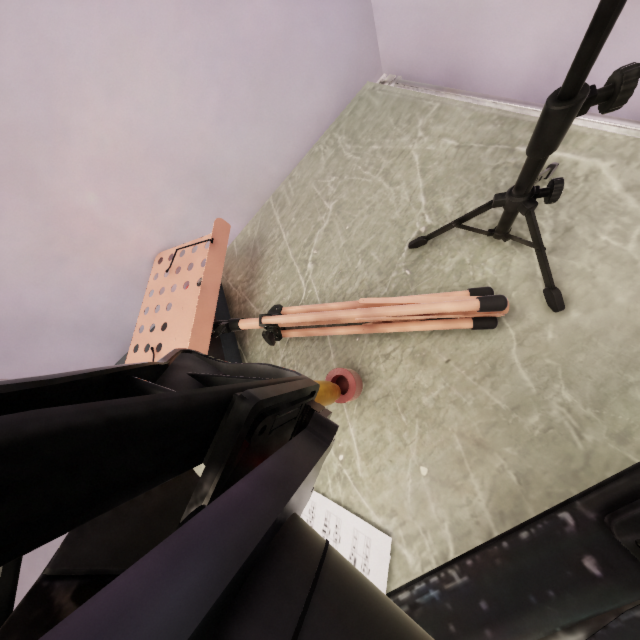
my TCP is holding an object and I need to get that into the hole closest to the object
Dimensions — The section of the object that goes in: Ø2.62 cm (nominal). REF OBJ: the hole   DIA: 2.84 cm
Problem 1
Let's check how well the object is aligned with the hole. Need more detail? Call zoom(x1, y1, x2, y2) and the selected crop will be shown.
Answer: zoom(280, 350, 380, 450)
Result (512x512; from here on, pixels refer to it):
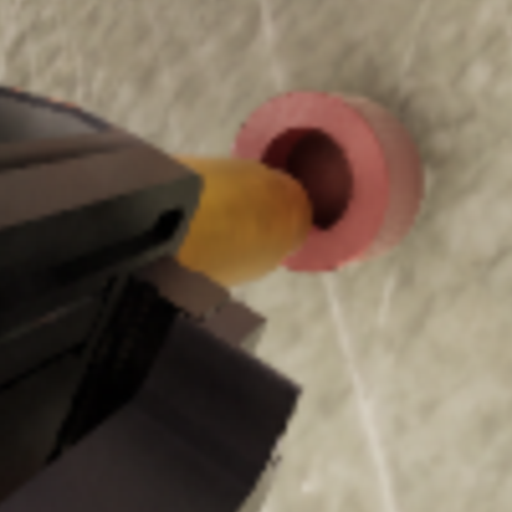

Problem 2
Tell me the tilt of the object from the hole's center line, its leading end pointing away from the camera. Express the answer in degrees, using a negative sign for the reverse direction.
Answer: 0

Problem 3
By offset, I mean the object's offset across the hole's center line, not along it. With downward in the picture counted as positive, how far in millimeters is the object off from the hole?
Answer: +8.2 mm

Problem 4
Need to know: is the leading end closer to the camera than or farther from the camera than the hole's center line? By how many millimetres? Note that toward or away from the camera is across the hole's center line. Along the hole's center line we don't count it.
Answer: Farther, 10.0 mm

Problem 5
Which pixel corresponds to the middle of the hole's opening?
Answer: (304, 179)

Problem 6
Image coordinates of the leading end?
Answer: (273, 214)

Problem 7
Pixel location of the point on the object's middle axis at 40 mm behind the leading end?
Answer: (205, 223)

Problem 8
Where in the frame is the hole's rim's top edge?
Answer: (297, 126)

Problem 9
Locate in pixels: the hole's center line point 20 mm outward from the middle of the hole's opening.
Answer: (274, 181)

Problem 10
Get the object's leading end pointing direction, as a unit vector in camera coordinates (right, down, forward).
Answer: [0.47, 0.25, 0.85]

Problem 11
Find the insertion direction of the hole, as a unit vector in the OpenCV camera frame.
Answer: [0.46, 0.25, 0.85]

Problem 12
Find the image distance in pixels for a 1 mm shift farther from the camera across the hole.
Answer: 3.4

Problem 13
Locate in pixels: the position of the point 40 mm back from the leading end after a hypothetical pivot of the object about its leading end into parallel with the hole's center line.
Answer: (206, 222)

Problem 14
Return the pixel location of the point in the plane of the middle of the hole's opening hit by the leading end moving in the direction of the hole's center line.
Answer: (274, 214)
